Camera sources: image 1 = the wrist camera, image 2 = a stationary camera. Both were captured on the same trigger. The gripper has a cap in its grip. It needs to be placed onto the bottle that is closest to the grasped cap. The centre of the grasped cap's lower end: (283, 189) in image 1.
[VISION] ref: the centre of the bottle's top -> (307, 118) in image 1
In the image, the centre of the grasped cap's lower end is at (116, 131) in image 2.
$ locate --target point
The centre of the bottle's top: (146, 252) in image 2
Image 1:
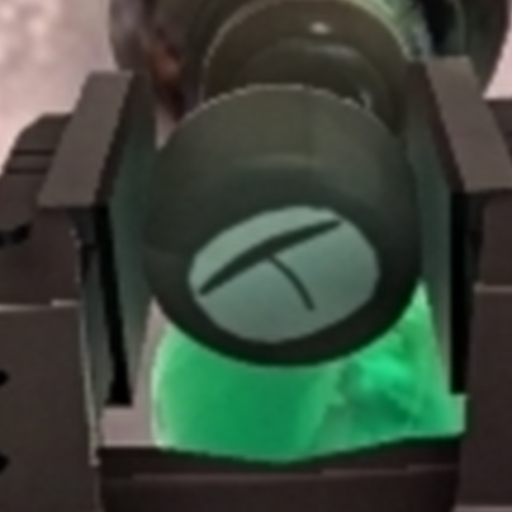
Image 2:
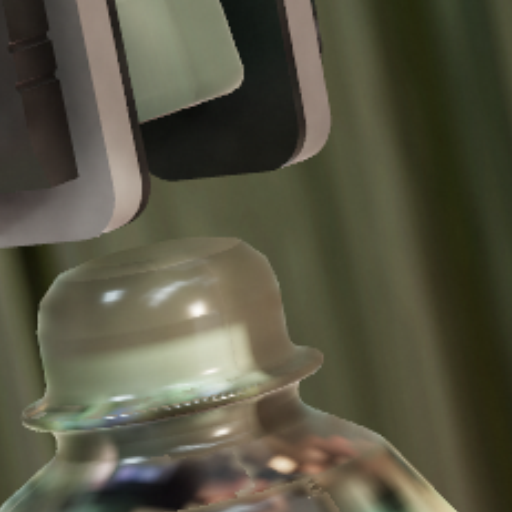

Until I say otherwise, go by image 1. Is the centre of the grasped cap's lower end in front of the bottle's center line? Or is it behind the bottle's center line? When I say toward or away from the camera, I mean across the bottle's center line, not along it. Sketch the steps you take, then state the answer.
Image 1: leading end at (283, 189), bottle at (307, 118)
Image 2: leading end at (116, 131), bottle at (146, 252)
Let g be the gap along the axis, d the offset away from image 1's camera, and s the offset to the right in image 1
s ≈ -3.0 mm
In image 1 it looks 7.8 mm out along the axis: 0.41 g + 0.91 d + 0.02 s = 7.8
In image 2 it looks 13.2 mm out along the axis: 0.99 g + 0.07 d - 0.09 s = 13.2
Solving: g = 12.9 mm, d = 2.8 mm
=> Behind
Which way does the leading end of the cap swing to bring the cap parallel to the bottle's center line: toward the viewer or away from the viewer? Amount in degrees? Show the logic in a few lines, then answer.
Leading end at (283, 189)
10 mm back along its center line: (284, 244)
If it were straight, that would be at (283, 232)
The difference has a component of 12.5 px away from the viewer
At about 8.2 px/mm, that's 12.5 / 8.2 = 1.5 mm
Its tail end leans asin(1.5 / 10) = 9° that way, so its leading end points toward the viewer
=> Away, 9°
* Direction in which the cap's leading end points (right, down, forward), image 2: [0.33, 0.94, -0.02]
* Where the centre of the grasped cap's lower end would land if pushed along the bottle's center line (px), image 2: (141, 248)
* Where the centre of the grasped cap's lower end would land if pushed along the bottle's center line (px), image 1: (282, 140)
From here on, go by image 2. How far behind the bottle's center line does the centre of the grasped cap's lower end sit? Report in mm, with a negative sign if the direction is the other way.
+4.2
